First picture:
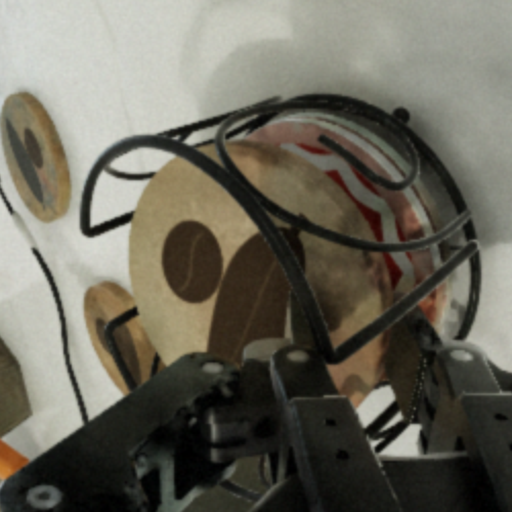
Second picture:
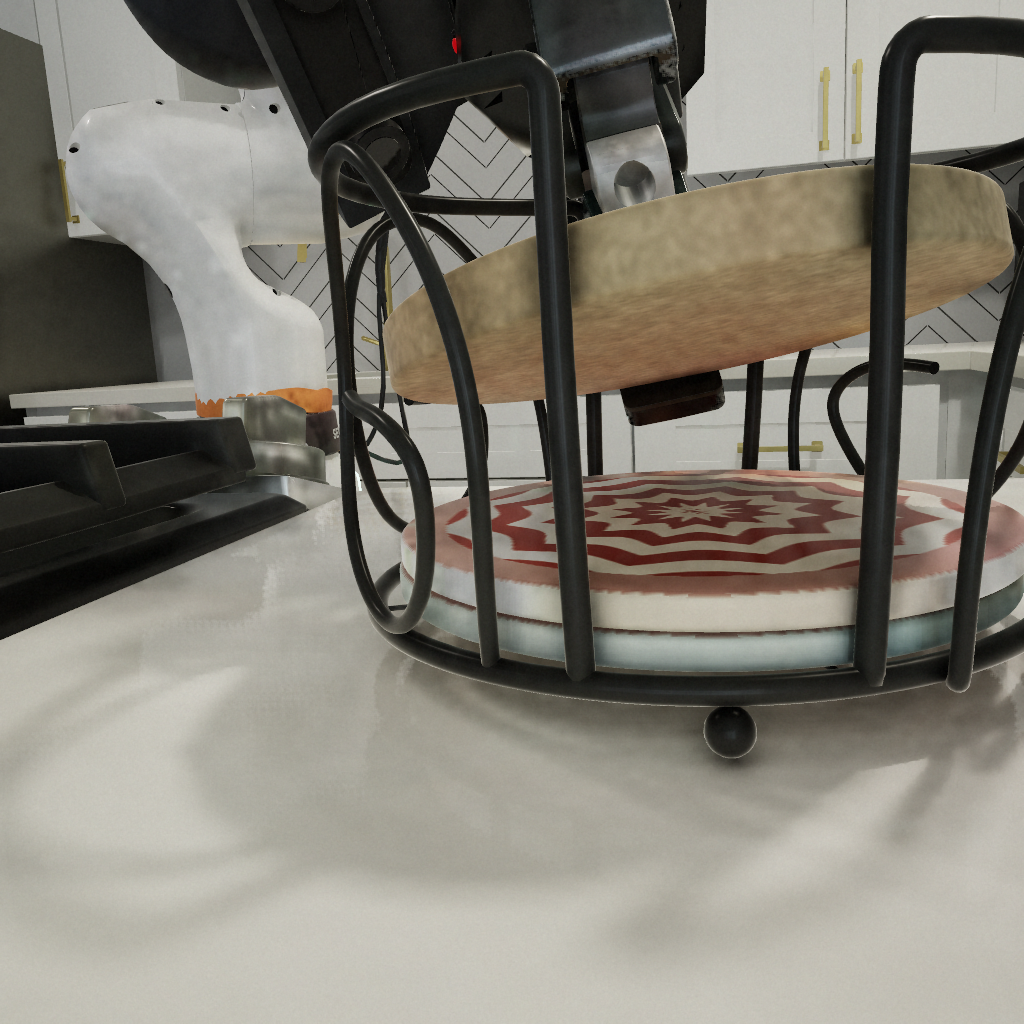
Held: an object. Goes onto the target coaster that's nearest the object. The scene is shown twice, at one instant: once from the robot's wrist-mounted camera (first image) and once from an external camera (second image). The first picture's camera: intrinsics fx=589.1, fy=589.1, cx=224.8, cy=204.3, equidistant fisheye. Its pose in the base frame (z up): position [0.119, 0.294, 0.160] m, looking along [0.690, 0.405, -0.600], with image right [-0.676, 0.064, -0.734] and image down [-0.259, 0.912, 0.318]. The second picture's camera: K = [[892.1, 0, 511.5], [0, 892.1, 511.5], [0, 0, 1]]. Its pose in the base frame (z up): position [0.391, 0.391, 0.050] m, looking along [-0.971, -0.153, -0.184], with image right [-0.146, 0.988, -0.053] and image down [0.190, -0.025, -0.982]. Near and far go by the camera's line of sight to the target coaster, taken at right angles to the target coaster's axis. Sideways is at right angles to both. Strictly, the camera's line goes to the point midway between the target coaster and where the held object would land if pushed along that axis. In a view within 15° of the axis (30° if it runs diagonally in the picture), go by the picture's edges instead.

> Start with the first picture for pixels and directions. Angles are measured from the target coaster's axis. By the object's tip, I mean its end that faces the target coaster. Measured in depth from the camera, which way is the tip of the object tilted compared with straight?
Away from the camera
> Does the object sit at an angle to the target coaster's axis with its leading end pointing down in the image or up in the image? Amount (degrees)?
0.1° down
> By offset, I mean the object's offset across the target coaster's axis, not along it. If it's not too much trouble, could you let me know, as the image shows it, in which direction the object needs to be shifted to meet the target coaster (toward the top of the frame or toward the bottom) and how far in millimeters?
Toward the bottom of the frame, 1.0 mm
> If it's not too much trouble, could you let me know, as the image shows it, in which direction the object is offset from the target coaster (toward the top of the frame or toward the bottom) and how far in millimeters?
Toward the top of the frame, 1.0 mm
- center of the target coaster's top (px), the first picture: [311, 261]
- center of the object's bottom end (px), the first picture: [253, 291]
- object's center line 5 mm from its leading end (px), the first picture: [244, 296]
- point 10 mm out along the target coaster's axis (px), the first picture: [292, 272]
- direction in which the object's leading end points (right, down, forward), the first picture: [0.62, -0.22, 0.76]
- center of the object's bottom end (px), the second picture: [685, 343]
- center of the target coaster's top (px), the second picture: [695, 511]
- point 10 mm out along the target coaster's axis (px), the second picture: [694, 454]
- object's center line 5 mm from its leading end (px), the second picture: [680, 314]
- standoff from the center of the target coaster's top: 0.0287 m
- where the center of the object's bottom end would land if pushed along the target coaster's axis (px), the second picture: [688, 511]
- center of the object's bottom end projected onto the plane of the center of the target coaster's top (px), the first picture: [310, 258]
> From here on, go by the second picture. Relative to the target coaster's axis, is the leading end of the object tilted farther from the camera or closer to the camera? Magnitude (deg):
9.1° closer
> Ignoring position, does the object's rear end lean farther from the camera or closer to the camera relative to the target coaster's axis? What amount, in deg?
9.1° farther
